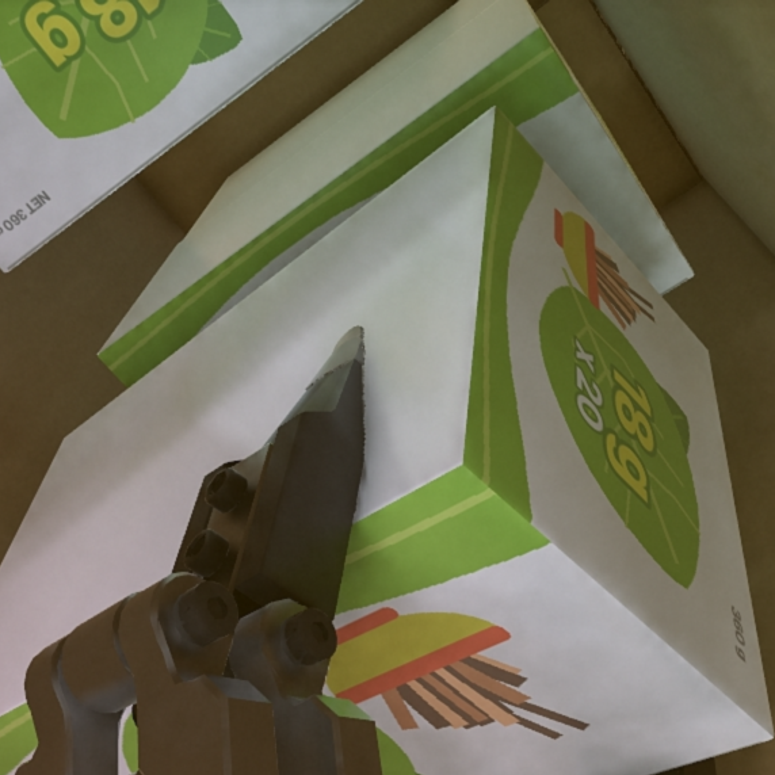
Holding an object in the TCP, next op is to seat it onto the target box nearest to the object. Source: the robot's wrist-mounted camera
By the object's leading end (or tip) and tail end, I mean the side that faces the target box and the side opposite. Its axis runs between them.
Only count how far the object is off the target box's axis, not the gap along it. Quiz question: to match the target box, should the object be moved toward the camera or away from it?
Toward it
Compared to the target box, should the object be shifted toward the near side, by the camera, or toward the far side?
Toward the near side, 6.8 mm.
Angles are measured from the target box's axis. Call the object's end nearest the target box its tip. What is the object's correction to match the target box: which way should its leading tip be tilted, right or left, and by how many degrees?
Left, 2 degrees
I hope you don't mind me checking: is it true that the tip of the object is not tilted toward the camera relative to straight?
No
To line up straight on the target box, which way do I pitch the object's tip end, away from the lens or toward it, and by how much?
Away from the lens, 15°
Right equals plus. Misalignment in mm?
-3.4 mm
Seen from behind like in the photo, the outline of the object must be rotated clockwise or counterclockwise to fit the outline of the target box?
clockwise
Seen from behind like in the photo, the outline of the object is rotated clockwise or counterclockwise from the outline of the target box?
counterclockwise
